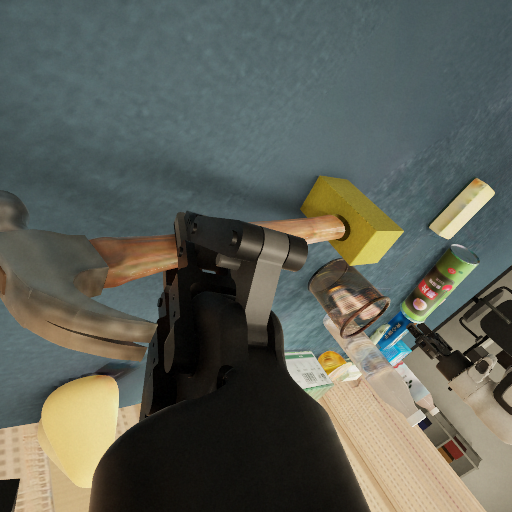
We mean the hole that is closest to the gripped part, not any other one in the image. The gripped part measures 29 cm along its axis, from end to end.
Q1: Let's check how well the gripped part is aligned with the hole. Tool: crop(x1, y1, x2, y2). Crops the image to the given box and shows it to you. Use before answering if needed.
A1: crop(230, 140, 400, 310)
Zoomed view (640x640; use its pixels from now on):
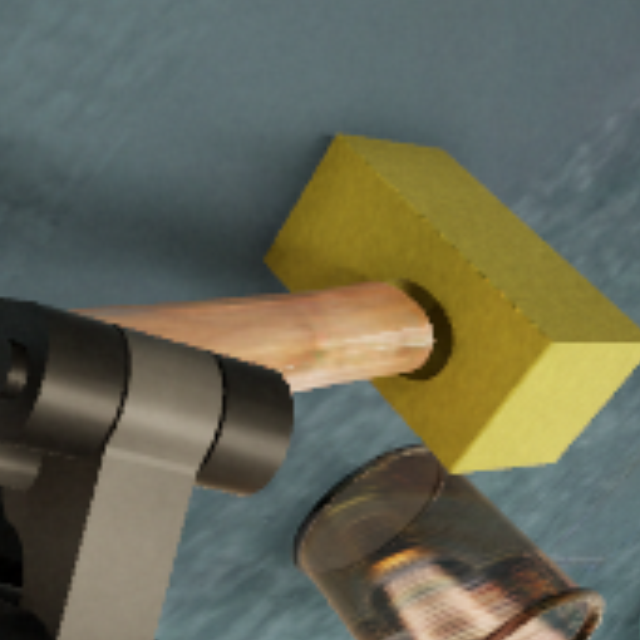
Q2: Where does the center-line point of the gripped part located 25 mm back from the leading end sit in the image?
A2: [348, 332]
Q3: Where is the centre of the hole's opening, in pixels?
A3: [408, 329]
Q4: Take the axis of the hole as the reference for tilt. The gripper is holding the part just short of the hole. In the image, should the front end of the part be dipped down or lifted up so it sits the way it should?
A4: down
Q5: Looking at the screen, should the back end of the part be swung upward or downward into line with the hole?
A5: upward
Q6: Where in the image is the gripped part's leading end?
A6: [389, 326]
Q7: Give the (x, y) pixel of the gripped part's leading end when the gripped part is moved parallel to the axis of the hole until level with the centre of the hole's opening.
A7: [405, 326]
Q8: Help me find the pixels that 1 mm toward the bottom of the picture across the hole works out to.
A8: 3.5
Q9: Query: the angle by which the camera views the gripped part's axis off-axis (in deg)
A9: 25
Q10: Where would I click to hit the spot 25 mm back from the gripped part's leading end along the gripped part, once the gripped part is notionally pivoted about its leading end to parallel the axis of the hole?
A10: [329, 325]
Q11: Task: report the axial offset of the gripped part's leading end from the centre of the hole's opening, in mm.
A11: 7
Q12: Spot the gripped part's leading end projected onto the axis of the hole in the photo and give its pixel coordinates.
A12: [392, 329]
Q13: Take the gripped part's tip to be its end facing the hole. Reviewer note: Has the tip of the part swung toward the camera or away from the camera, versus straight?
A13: The tip has swung 14° away from the camera.
